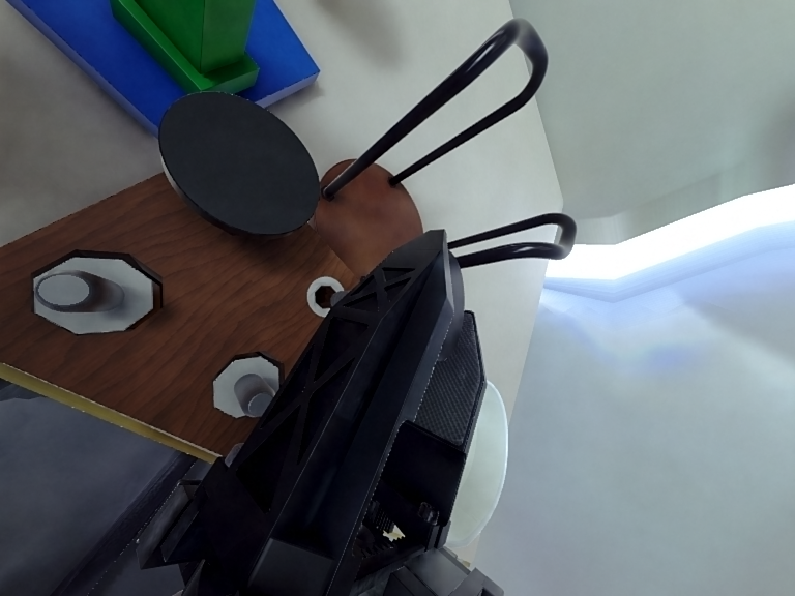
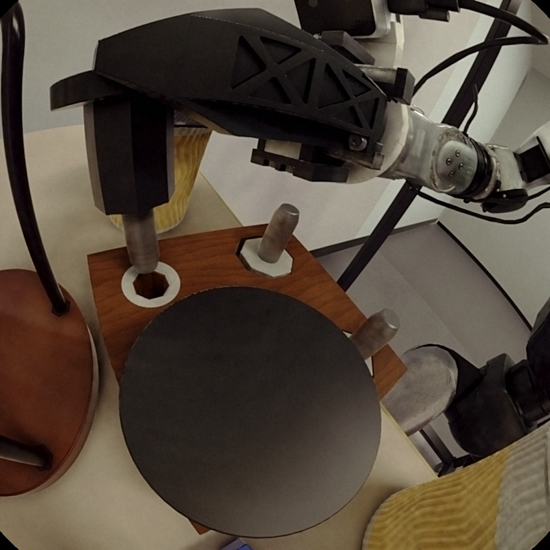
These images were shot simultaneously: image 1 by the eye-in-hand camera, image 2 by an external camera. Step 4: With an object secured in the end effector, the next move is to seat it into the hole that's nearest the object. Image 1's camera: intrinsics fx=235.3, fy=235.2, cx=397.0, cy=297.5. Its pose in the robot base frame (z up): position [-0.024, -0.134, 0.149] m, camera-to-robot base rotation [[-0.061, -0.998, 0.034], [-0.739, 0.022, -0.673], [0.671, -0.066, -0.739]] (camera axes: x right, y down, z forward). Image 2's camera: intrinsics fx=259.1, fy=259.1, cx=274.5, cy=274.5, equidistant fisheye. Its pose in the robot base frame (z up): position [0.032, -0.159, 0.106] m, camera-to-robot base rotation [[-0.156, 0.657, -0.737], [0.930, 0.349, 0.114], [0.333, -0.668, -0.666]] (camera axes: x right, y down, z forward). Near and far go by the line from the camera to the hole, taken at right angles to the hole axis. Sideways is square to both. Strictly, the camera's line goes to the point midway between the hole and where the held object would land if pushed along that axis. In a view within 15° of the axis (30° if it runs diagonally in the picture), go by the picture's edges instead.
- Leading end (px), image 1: [335, 300]
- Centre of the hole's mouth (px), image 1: [327, 296]
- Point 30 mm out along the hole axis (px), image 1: [360, 291]
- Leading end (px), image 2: [147, 267]
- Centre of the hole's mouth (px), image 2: [150, 282]
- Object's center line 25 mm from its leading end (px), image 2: [134, 194]
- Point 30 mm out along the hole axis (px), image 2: [152, 204]
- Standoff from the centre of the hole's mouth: 4 mm
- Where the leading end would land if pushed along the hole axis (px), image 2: [147, 275]
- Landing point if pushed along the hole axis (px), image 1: [332, 300]
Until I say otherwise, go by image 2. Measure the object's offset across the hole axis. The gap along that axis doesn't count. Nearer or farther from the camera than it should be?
farther
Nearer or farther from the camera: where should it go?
nearer
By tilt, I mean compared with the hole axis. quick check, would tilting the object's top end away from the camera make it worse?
yes
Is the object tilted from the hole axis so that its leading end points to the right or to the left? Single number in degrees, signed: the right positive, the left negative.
9
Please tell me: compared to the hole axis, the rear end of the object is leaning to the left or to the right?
Left
